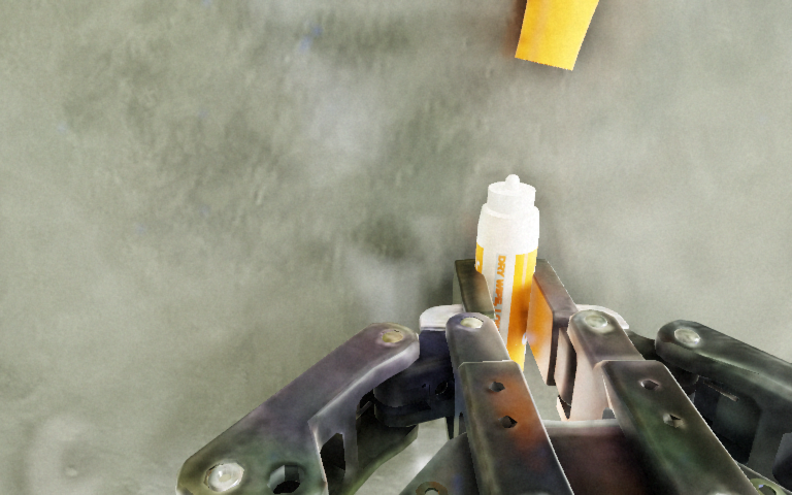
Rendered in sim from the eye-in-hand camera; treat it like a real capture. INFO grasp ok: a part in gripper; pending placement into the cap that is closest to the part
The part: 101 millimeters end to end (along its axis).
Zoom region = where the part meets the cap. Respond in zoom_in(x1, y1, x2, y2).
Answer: zoom_in(400, 10, 710, 320)
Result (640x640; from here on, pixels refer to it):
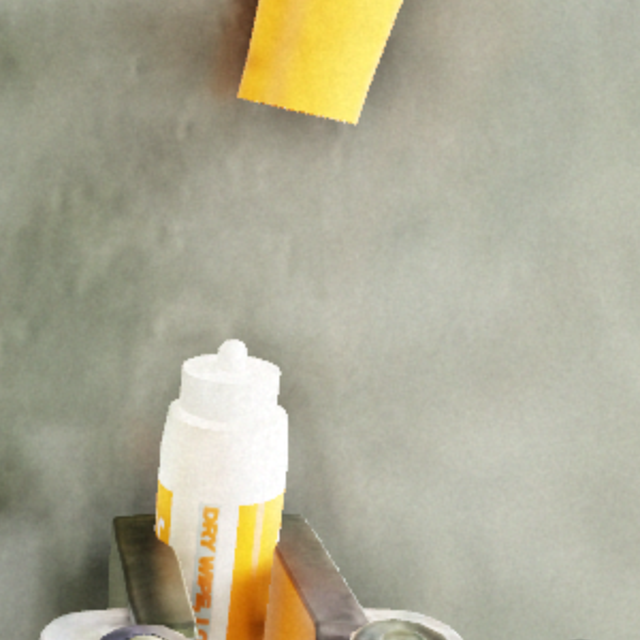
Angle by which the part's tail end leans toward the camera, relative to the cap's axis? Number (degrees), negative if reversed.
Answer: -6
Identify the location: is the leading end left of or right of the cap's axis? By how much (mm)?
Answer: right, 0.6 mm
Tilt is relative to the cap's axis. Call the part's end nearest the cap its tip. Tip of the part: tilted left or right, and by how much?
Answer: Left by 11°
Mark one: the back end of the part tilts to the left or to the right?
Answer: right
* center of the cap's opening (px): (296, 110)
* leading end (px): (233, 340)
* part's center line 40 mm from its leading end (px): (209, 604)
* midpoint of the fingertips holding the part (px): (200, 572)
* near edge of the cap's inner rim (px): (296, 110)
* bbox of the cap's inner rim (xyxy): [242, 98, 350, 122]
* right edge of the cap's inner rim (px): (350, 122)
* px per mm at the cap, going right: 7.9
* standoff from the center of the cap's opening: 29.1 mm
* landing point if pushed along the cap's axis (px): (301, 111)
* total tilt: 12°
